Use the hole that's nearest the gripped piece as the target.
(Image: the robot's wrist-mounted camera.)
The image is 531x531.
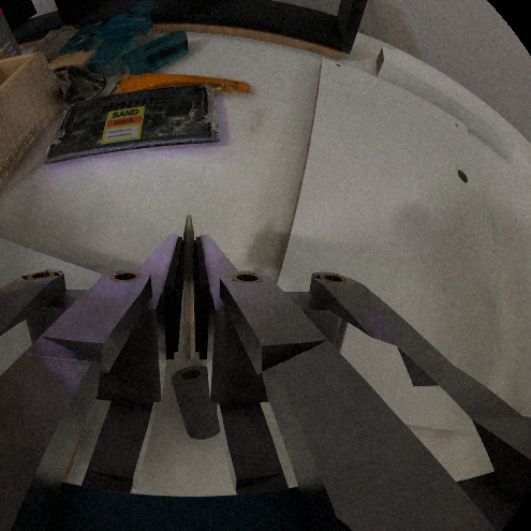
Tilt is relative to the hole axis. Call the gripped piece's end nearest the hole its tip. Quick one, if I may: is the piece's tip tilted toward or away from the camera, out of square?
Away
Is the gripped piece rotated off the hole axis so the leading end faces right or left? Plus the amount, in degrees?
left, 13 deg
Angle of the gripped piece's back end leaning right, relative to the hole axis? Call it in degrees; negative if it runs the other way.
13
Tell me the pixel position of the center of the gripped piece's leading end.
(188, 357)
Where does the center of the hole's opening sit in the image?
(190, 374)
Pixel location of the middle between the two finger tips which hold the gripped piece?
(188, 257)
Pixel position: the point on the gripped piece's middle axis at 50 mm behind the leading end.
(188, 262)
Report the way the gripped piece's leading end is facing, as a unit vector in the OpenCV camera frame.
[-0.01, 0.99, 0.11]
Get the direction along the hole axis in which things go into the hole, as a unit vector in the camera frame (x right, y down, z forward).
[0.22, 0.97, 0.10]
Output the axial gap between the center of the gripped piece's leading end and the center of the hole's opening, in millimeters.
10.7 mm
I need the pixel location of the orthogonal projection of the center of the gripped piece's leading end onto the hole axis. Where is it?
(186, 357)
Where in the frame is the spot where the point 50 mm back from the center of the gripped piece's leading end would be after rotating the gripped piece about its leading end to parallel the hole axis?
(165, 264)
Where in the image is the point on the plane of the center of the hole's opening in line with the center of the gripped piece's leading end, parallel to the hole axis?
(192, 374)
